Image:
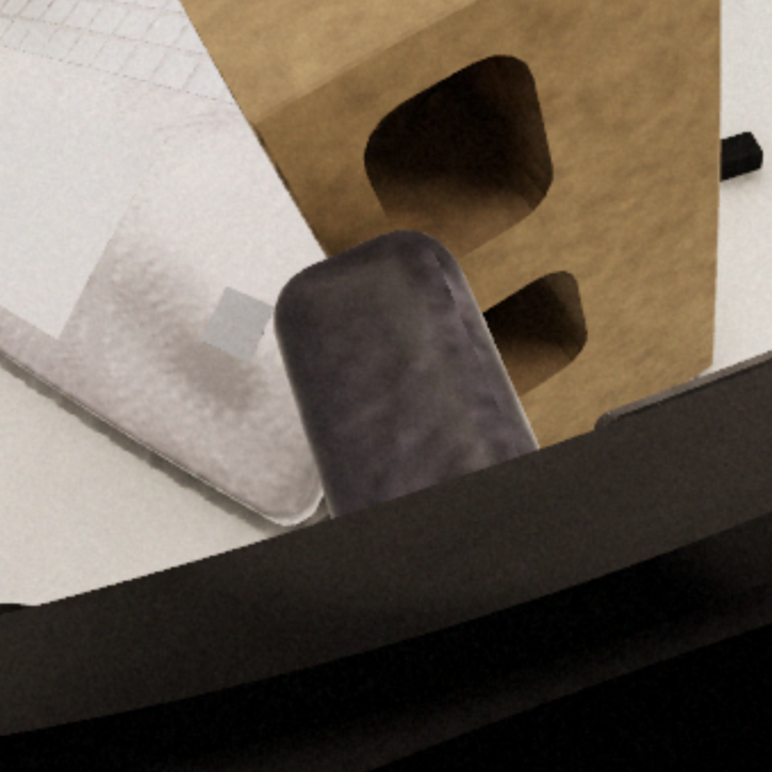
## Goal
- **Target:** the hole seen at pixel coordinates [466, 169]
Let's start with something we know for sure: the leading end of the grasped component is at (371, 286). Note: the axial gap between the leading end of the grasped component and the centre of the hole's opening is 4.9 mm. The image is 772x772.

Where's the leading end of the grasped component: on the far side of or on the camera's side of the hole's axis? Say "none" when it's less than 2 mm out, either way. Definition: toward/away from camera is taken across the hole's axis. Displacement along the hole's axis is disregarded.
Far side

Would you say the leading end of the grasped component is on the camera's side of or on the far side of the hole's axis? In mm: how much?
Far side, 3.7 mm

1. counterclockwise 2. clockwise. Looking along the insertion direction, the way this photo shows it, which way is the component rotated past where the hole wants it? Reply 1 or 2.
1

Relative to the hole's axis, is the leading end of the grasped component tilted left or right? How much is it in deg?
Right, 12.2 degrees

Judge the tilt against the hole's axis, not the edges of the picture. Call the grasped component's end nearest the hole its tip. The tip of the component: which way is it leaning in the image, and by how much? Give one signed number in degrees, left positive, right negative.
-12.2°

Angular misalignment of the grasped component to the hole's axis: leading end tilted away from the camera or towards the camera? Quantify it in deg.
Towards, 6.3 degrees

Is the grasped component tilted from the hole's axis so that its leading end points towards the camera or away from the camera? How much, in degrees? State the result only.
Towards, 6.3 degrees

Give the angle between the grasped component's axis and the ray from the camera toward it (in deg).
60.4 degrees

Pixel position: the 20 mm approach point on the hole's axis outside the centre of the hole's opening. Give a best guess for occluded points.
(531, 247)

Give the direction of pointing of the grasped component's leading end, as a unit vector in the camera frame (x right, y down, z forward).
[-0.37, -0.82, 0.44]

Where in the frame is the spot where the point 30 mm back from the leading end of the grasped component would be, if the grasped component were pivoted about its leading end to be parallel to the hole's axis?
(461, 424)

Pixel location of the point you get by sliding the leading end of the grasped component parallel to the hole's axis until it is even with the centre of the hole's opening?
(358, 266)
